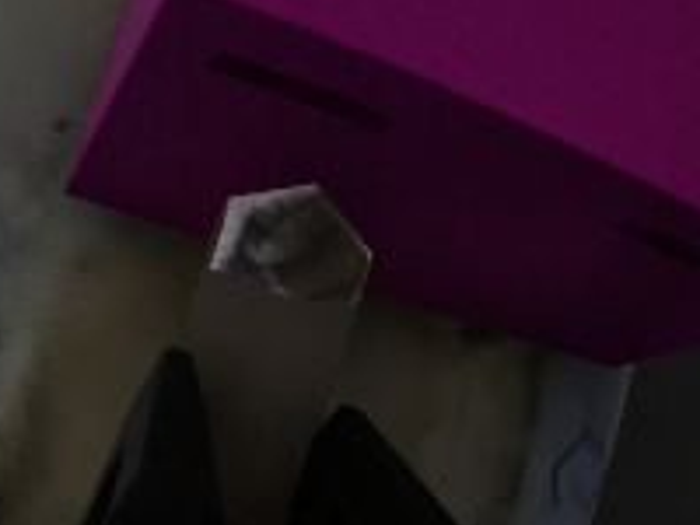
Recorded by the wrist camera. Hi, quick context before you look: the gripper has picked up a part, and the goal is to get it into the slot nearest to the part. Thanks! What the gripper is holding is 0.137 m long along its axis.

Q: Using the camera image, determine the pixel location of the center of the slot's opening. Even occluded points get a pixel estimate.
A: [305, 92]
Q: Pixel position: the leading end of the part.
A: [314, 184]
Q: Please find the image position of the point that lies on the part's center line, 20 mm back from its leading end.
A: [275, 311]
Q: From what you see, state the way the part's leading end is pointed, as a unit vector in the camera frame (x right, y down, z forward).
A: [0.31, -0.93, 0.17]
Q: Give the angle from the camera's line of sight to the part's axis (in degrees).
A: 75
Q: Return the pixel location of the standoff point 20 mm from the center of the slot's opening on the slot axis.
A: [282, 225]
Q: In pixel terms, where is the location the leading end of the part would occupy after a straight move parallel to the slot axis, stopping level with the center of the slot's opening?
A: [319, 150]
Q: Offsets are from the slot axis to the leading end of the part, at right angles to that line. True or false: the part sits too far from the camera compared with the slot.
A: True
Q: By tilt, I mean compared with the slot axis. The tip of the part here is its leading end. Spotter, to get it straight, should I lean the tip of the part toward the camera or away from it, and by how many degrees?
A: Away from the camera, 11°
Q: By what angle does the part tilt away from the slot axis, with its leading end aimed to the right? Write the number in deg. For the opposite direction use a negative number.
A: +7
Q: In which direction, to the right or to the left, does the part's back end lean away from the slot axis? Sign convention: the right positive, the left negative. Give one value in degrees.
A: -7
